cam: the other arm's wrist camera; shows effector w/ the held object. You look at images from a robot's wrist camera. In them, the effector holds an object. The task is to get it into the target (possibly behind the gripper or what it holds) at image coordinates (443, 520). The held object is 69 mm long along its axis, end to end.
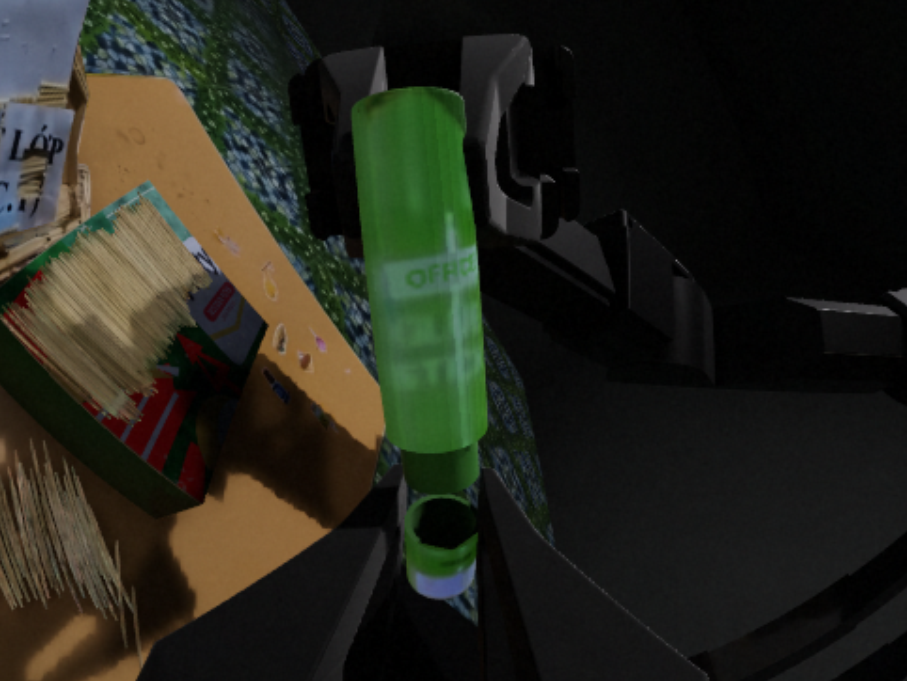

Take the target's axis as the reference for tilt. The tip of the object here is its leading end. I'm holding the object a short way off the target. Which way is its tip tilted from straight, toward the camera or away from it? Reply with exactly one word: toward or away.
toward

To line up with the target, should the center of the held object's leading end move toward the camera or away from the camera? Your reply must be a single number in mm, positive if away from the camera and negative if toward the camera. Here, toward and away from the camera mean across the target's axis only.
8.8

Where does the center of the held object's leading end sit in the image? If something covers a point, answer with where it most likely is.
(441, 473)

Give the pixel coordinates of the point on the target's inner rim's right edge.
(476, 521)

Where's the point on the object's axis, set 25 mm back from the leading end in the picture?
(429, 353)

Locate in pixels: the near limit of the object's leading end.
(439, 495)

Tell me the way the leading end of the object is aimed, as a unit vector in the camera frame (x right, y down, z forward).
[0.09, 0.98, 0.19]

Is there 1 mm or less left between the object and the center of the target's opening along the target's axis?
no

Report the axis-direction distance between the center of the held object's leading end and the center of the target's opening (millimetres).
25.6 mm

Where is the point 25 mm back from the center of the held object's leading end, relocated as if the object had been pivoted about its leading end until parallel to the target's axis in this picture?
(444, 364)

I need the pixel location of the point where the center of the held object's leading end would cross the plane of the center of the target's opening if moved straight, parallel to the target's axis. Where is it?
(439, 548)

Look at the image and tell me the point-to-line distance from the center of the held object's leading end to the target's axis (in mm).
8.9 mm
